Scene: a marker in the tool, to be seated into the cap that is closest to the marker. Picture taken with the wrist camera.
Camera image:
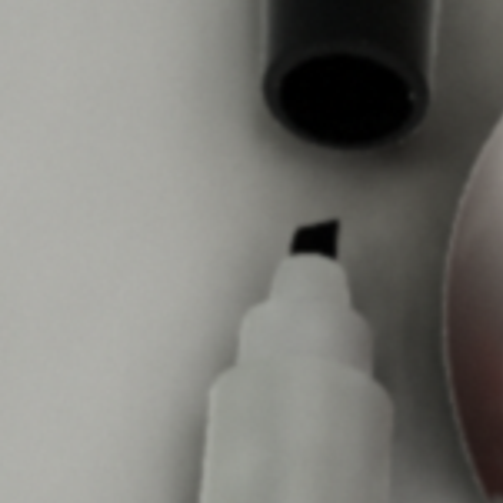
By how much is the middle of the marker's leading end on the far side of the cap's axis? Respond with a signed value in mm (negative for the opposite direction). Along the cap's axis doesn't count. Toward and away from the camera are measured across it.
0.2
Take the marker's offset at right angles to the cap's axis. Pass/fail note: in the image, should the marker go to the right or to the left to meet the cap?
To the right
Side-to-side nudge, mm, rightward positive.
1.7 mm
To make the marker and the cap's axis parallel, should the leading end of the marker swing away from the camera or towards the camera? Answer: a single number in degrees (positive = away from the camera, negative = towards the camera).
-3
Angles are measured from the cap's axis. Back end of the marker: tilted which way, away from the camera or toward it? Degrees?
Toward the camera, 3°
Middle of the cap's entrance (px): [345, 99]
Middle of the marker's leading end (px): [320, 223]
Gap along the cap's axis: 13.9 mm
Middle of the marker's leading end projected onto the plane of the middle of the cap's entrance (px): [328, 99]
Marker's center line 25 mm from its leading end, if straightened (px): [306, 465]
